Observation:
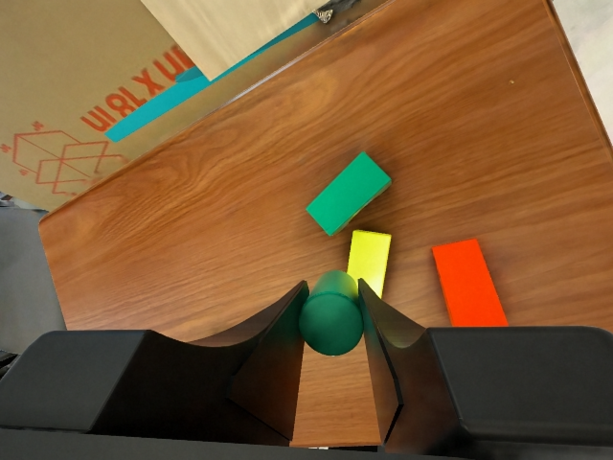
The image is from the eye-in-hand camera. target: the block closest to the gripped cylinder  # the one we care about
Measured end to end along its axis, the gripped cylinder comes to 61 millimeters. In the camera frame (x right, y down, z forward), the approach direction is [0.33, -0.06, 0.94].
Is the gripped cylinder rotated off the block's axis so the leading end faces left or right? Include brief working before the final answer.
Leading end at (336, 291)
50 mm back along its center line: (332, 318)
If it were straight, that would be at (314, 320)
The difference has a component of 18.1 px right
At about 1.95 px/mm, that's 18.1 / 1.95 = 9.3 mm
Its back end leans asin(9.3 / 50) = 11° that way, so its leading end points left
Answer: Left

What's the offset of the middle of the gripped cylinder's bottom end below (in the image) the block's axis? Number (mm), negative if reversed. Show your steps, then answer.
Leading end at (336, 291), block at (365, 271)
Gap along the axis ≈ 30.4 mm
Pushed straight on, it lands at (344, 280)
Its miss has a component of 10.8 px down in the image
Scale that way ≈ 1.25 px/mm
Offset = 10.8 / 1.25 = 8.6 mm
Answer: 8.6

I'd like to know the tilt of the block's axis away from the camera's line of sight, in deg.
14°
